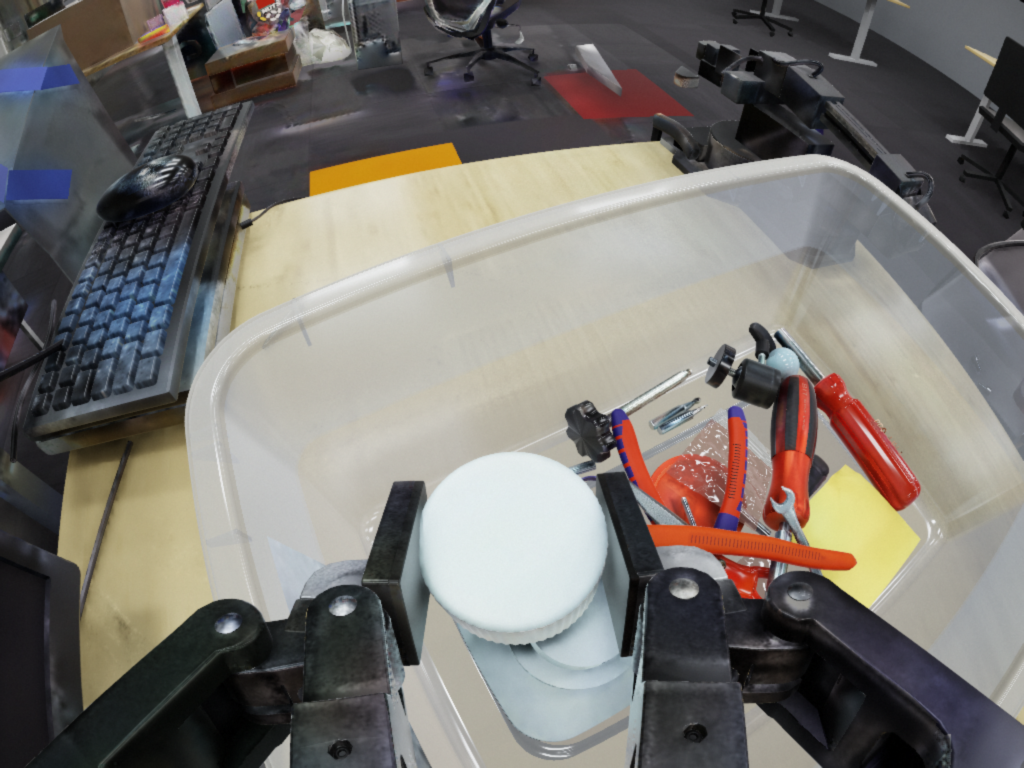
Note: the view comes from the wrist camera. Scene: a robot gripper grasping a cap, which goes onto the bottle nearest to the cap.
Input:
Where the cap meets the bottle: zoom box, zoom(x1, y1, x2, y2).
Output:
zoom(340, 318, 790, 768)
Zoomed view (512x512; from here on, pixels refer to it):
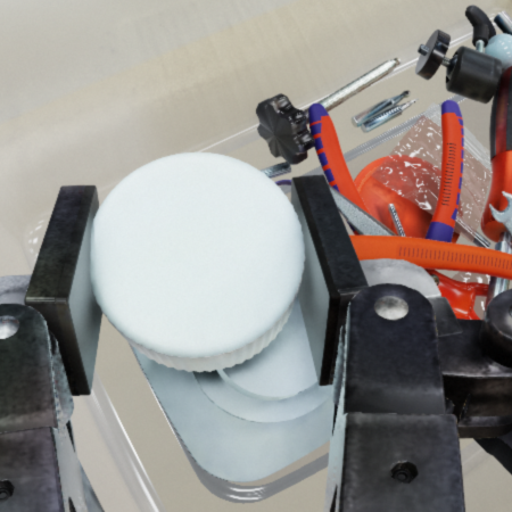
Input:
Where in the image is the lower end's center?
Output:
(200,277)
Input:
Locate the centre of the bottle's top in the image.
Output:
(276,333)
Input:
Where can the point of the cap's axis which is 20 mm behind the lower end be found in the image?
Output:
(194,248)
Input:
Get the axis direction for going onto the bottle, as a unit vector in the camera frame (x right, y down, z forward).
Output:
[0.00, 0.58, 0.81]
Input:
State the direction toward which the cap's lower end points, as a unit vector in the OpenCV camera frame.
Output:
[0.06, 0.57, 0.82]
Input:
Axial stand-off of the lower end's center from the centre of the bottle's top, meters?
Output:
Can't tell exactly when looking along the axis: probably 0.0010 to 0.0150 m. A side view would help.
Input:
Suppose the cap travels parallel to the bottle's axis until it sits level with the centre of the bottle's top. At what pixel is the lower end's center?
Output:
(200,286)
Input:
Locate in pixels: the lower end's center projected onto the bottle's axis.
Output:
(280,327)
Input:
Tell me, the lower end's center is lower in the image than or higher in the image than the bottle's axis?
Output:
higher
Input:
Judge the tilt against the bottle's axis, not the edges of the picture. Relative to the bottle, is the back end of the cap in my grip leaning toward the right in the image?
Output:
No
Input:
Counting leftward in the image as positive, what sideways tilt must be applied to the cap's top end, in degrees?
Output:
-4°
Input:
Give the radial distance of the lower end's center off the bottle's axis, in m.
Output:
0.0198 m
